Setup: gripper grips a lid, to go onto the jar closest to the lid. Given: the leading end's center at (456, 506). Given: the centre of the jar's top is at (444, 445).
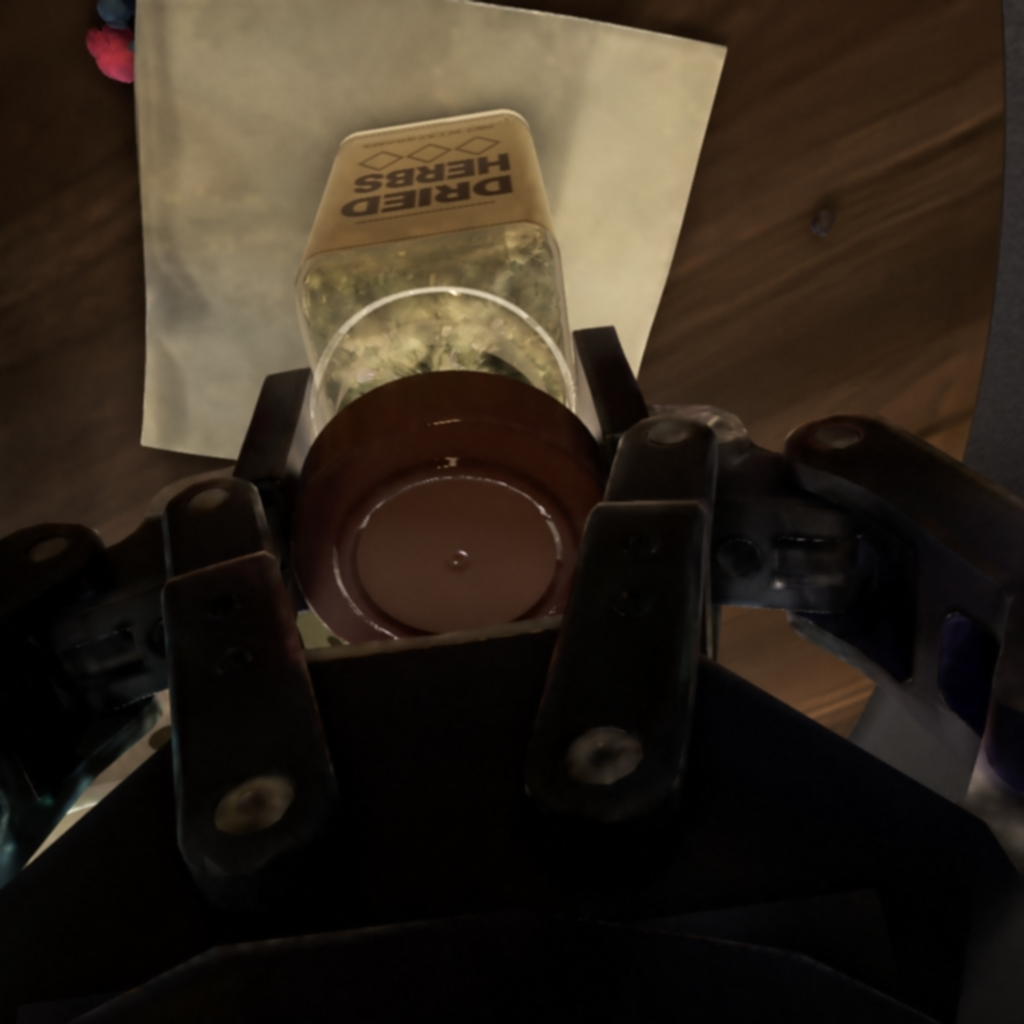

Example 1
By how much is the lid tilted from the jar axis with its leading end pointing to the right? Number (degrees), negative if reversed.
-1
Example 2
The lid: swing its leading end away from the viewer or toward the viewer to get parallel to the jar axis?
away
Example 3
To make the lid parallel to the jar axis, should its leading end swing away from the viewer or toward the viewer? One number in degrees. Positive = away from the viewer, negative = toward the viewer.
2
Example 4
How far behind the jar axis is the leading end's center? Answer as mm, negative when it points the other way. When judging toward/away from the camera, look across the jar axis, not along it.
7
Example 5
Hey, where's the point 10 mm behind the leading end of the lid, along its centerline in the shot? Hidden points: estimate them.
(457, 549)
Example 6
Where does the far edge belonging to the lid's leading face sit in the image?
(455, 622)
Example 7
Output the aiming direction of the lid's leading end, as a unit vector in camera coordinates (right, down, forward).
[-0.06, -0.59, 0.80]
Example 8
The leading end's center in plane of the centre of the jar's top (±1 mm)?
no
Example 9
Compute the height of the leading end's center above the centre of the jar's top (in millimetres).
5 mm
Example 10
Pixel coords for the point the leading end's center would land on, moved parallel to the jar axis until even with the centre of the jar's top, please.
(455, 487)
